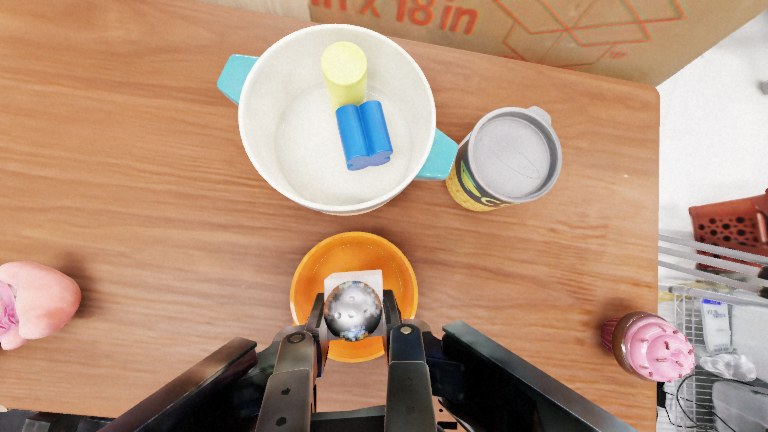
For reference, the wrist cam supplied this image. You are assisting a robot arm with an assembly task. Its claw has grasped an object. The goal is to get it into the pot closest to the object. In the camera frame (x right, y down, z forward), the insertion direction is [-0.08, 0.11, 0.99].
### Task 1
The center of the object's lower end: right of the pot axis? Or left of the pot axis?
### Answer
Right

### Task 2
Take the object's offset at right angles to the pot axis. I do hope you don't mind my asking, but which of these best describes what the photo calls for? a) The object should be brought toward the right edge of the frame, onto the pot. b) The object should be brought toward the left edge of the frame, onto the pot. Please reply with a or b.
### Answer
b

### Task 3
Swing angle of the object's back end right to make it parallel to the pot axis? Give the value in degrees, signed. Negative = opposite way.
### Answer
1

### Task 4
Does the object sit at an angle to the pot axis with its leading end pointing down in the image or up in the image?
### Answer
Down

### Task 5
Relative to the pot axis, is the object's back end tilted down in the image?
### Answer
No

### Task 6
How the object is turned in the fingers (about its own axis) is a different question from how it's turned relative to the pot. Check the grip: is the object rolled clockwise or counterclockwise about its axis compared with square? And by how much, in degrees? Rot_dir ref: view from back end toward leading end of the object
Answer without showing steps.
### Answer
1° counterclockwise

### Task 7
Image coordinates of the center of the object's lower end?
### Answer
[358, 297]

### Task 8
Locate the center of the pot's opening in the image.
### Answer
[355, 295]

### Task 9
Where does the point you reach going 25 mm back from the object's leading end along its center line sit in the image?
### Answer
[356, 300]

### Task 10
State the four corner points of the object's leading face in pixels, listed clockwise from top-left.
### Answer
[331, 273], [381, 269], [385, 321], [333, 326]

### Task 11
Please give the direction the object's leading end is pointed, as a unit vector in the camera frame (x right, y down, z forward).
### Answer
[-0.06, 0.20, 0.98]

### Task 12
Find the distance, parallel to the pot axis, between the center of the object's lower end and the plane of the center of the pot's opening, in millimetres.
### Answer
Hard to tell when looking along the axis: about 0 to 19 mm. A side view would settle it.

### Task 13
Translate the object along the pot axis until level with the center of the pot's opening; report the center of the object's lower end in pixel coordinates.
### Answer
[358, 295]
